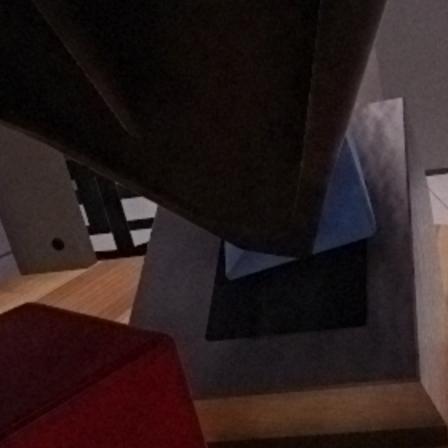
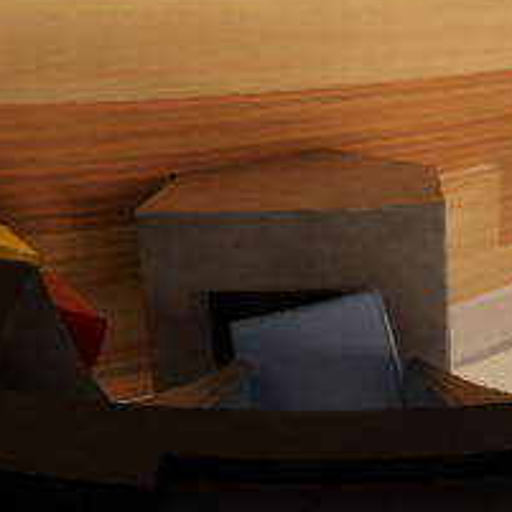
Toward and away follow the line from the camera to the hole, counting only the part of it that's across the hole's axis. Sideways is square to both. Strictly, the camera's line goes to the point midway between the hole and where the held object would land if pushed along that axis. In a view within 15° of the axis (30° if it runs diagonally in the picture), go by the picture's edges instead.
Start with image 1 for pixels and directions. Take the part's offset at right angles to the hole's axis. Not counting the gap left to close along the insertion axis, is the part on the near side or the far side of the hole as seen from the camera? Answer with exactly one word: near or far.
far
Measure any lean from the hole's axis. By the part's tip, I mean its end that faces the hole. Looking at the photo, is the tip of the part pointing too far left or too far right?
It's pointing too far left.
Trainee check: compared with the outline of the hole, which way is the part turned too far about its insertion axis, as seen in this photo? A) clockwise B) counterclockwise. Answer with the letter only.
B
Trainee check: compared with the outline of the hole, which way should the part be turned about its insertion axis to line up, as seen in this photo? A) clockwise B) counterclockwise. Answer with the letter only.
A
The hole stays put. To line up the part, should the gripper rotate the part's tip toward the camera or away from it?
Rotate the tip 2° away from the camera.
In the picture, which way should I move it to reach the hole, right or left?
left
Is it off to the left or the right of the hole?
right
